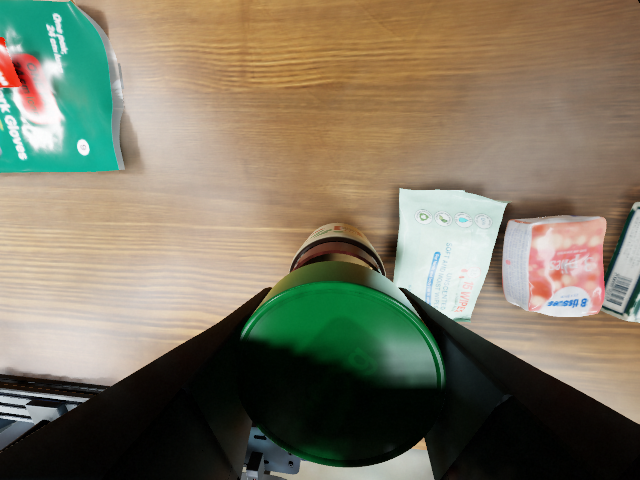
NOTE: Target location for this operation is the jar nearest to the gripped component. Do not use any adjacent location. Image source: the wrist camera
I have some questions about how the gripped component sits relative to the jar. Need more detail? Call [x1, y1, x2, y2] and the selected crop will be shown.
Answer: [190, 200, 470, 480]
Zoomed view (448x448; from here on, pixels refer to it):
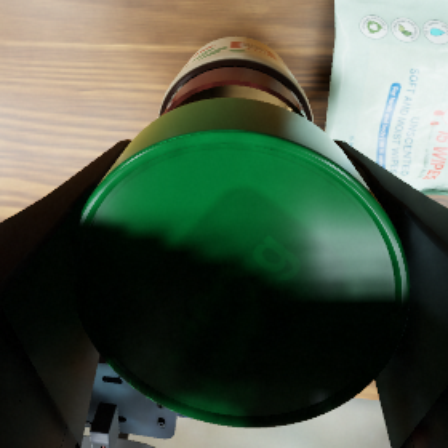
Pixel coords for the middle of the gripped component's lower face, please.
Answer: (232, 222)
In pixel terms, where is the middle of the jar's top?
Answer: (232, 159)
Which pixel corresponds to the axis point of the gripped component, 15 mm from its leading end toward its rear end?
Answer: (230, 269)
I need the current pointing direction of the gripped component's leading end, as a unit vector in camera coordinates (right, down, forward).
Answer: [0.10, -0.16, 0.98]
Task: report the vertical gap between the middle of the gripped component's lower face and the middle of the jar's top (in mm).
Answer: 29.5
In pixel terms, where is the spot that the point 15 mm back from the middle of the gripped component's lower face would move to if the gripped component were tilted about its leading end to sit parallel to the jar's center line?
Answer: (230, 274)
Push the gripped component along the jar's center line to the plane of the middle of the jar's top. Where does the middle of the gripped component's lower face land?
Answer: (234, 160)
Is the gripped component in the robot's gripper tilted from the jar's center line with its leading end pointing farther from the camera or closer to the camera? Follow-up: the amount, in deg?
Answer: 4° farther
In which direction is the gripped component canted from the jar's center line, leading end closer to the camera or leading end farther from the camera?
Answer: Farther
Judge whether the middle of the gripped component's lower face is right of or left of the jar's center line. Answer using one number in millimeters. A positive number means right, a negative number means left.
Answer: 0.7
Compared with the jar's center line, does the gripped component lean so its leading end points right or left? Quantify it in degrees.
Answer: 0°
